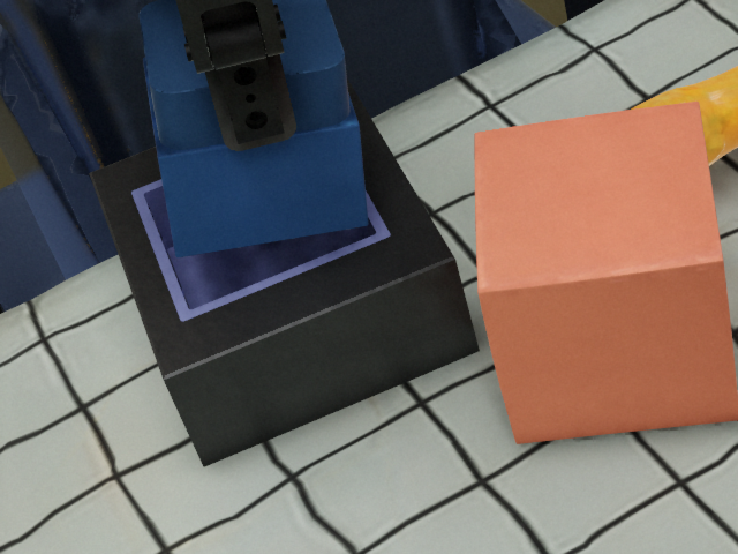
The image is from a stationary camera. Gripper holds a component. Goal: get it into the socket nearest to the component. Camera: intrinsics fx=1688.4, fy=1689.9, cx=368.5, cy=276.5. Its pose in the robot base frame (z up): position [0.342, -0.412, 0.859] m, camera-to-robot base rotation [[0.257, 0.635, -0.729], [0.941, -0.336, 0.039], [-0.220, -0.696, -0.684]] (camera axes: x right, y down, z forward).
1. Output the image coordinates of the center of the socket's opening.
[255, 212]

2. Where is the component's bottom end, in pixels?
[260, 188]

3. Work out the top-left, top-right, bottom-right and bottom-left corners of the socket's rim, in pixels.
[143, 193], [316, 123], [377, 233], [189, 310]

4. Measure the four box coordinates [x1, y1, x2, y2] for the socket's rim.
[143, 123, 377, 310]

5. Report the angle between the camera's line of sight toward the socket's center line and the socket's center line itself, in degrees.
50

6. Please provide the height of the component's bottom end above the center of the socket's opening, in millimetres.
9.6

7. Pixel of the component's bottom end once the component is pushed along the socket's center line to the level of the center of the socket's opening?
[268, 209]

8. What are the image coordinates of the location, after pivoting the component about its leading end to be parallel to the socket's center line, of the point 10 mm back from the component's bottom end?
[252, 165]

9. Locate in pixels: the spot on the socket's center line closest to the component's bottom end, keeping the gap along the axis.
[248, 191]

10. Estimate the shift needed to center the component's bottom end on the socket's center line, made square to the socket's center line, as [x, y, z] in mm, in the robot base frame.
[-0.6, -4.2, 0.0]

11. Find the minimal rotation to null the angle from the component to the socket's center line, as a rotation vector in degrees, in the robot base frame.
[10, 4, 0]

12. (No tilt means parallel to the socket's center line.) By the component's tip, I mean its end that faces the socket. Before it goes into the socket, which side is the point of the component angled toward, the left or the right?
It's angled toward the left.

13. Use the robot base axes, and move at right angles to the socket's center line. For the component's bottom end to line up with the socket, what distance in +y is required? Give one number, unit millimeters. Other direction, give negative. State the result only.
-4.2

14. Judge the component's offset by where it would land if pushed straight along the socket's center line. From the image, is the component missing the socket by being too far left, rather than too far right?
No

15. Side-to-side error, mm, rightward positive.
4.1 mm

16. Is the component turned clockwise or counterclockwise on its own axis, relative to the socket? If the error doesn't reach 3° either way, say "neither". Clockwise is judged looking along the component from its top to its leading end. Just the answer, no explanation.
Clockwise

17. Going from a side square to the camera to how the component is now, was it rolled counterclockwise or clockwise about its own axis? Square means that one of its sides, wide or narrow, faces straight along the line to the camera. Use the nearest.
Counterclockwise

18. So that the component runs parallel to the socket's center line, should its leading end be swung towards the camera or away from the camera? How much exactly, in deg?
4° away

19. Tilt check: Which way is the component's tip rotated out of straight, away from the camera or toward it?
The tip is rotated 4° toward the camera.
